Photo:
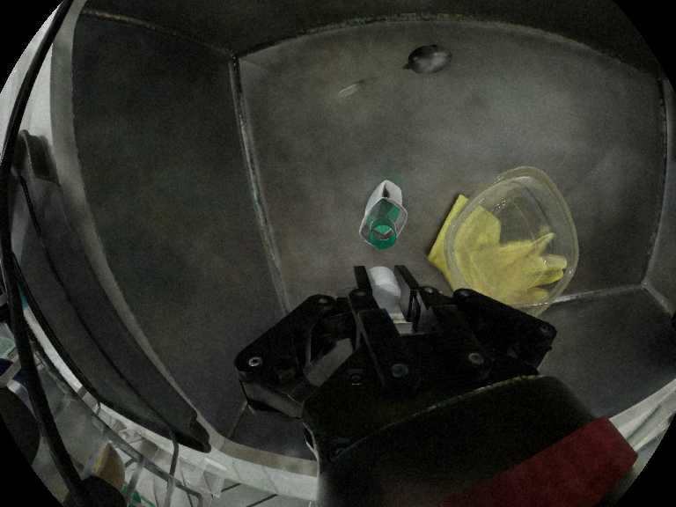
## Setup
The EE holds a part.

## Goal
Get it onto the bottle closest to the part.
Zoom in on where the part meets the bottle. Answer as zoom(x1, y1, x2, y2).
zoom(310, 190, 450, 330)
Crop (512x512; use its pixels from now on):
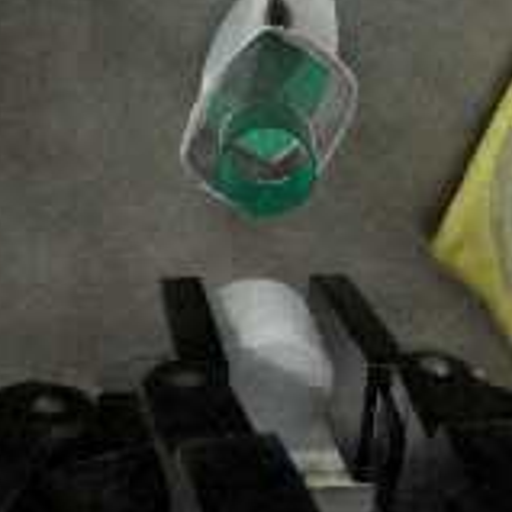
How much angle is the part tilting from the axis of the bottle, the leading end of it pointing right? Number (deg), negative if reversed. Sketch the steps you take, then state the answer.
Leading end at (249, 332)
10 mm back along its center line: (260, 365)
If it were straight, that would be at (247, 362)
The difference has a component of 13.0 px right
At about 5.81 px/mm, that's 13.0 / 5.81 = 2.2 mm
Its tail end leans asin(2.2 / 10) = 13° that way, so its leading end points left
Answer: -13
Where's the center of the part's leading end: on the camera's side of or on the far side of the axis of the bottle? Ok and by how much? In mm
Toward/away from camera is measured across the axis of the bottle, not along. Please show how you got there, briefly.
Leading end at (249, 332), bottle at (266, 170)
Gap along the axis ≈ 31.5 mm
Pushed straight on, it lands at (254, 256)
Its miss has a component of 85.8 px away from the camera
Scale that way ≈ 4.46 px/mm
Offset = 85.8 / 4.46 = 19.2 mm
Answer: 19.2 mm to the far side
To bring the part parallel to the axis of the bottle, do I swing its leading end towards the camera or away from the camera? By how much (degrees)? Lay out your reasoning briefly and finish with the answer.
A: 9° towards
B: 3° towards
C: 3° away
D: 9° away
Leading end at (249, 332)
10 mm back along its center line: (260, 365)
If it were straight, that would be at (247, 362)
The difference has a component of 3.0 px away from the camera
At about 4.9 px/mm, that's 3.0 / 4.9 = 0.6 mm
Its tail end leans asin(0.6 / 10) = 3° that way, so its leading end points towards the camera
Answer: C
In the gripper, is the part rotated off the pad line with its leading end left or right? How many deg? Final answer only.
0°
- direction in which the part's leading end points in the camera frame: [-0.06, -0.47, 0.88]
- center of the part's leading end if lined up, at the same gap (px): (264, 236)
